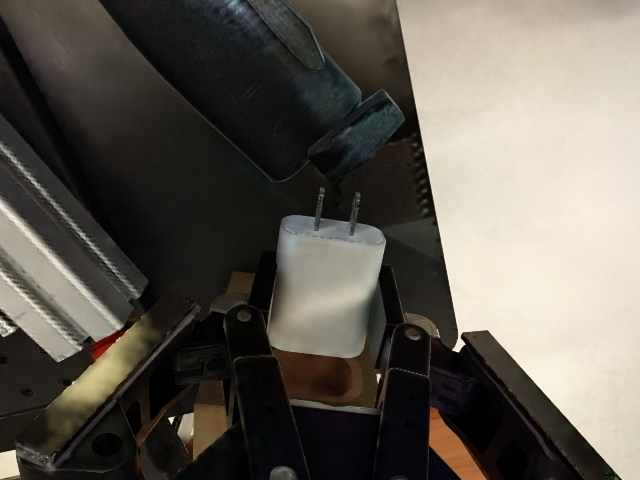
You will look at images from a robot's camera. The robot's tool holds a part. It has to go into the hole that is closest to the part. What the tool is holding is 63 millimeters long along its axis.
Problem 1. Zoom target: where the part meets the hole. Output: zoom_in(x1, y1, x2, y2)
zoom_in(160, 90, 510, 440)
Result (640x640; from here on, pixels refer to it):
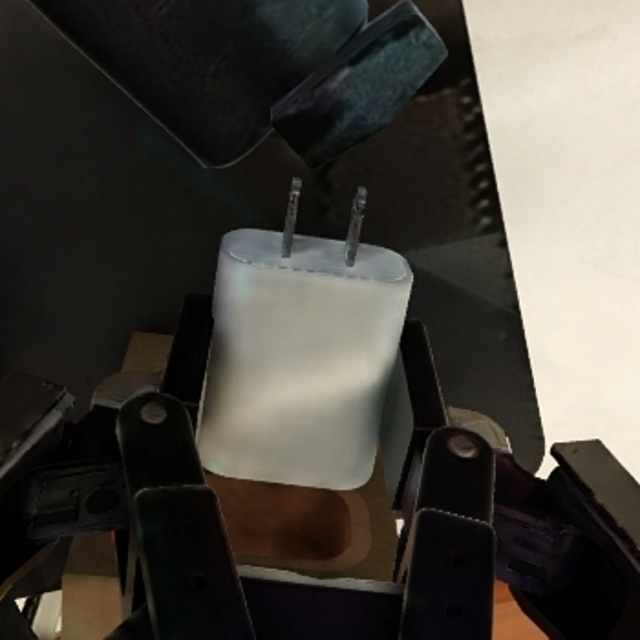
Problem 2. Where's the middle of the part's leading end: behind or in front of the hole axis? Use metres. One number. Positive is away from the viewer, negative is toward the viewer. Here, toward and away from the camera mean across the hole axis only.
0.0039
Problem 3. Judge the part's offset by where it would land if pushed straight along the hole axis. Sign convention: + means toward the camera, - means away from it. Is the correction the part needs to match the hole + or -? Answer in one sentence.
The correction is +.
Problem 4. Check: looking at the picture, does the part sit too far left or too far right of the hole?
Too far right
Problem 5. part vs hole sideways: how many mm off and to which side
2.3 mm, right
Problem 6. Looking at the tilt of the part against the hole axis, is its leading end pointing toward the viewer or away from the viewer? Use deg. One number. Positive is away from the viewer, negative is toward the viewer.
-7
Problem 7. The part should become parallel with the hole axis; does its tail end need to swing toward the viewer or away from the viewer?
Toward
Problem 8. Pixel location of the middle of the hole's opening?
x=263, y=515
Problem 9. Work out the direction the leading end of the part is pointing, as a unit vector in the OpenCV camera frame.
[-0.15, 0.92, 0.36]
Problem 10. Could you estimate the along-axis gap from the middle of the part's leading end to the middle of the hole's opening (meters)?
0.0144
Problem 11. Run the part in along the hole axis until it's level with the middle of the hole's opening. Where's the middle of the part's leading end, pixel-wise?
x=275, y=505
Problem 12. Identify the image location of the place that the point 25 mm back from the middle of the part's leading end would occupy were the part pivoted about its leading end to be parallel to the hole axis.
x=297, y=360
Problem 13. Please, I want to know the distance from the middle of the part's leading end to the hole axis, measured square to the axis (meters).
0.0046
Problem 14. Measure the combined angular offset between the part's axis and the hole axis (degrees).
7
